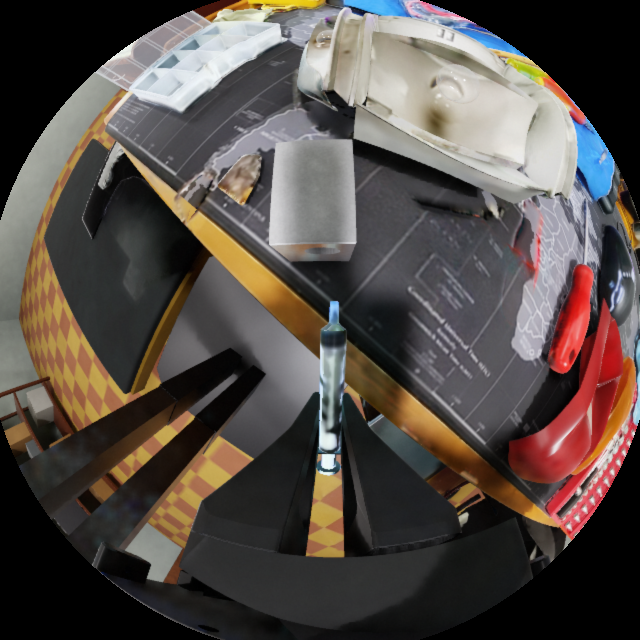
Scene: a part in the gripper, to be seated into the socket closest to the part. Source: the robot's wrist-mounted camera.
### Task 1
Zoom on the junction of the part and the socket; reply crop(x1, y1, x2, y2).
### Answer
crop(210, 220, 430, 440)
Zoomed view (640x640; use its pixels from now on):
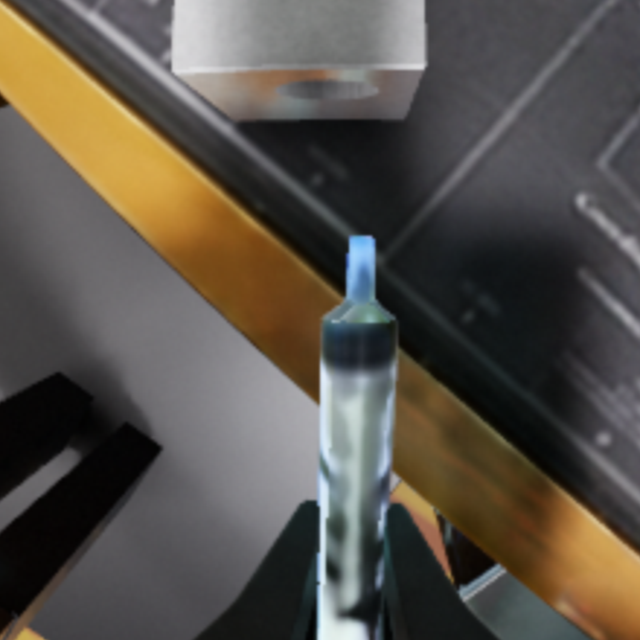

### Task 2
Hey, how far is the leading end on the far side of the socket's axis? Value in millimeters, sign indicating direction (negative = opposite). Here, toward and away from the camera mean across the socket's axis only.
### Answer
-0.3

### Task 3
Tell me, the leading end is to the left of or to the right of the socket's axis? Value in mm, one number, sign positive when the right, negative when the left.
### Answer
5.1

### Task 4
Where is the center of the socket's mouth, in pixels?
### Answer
(327, 90)

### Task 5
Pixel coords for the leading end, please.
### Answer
(361, 235)

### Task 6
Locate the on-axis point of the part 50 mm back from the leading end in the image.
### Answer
(352, 551)

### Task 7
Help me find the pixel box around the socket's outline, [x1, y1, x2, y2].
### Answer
[274, 79, 379, 100]

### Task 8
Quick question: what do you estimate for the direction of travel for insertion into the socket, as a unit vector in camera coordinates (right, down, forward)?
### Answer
[0.01, -1.00, -0.10]

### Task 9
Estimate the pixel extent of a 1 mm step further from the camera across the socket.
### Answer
1.4

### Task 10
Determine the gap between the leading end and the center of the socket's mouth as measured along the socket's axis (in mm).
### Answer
21.4 mm

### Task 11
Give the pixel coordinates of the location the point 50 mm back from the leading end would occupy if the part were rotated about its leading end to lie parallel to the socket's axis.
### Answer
(356, 551)

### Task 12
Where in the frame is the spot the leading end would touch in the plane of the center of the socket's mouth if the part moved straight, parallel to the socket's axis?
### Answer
(362, 90)
